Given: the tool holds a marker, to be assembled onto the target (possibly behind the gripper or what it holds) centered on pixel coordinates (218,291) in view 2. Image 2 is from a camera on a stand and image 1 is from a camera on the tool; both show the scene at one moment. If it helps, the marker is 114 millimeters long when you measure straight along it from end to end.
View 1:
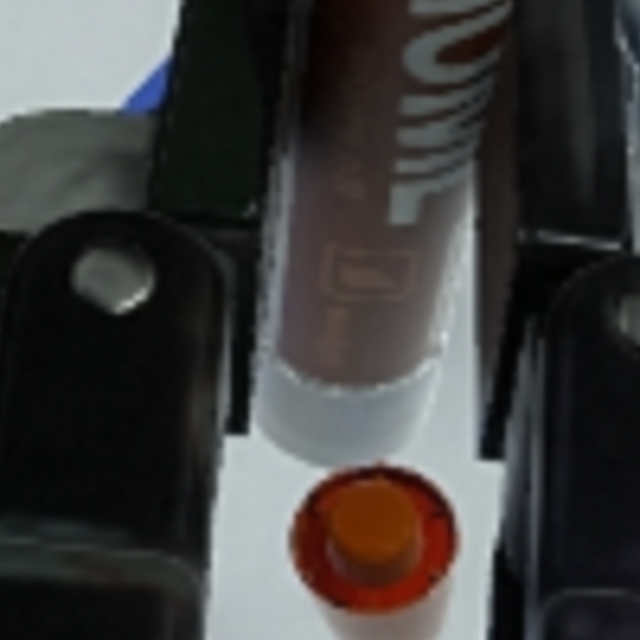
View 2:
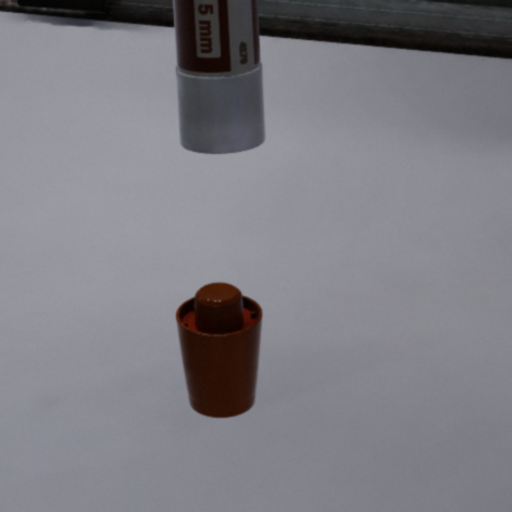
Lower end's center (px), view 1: [338, 385]
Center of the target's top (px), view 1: [370, 517]
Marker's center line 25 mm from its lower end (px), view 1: [358, 256]
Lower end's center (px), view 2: [222, 141]
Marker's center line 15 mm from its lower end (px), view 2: [219, 72]
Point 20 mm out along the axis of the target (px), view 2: [215, 210]
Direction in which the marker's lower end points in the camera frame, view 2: [0.06, 0.93, 0.36]
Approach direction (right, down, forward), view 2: [0.04, 0.86, 0.50]
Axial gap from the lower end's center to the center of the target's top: 36 mm
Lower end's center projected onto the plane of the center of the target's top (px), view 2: [228, 290]
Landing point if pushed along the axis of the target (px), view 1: [366, 534]
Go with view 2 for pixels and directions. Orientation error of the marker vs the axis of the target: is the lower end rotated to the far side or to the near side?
Near side
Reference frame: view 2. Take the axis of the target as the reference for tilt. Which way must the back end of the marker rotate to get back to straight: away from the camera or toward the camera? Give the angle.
Toward the camera, 9°
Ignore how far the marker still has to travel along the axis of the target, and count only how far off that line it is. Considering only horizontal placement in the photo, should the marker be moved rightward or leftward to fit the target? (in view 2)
It should be moved leftward.
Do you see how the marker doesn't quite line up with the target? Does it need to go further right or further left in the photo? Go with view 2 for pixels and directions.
It needs to go further left.
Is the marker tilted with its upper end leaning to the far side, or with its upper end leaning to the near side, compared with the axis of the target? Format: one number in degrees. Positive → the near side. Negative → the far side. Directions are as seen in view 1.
3
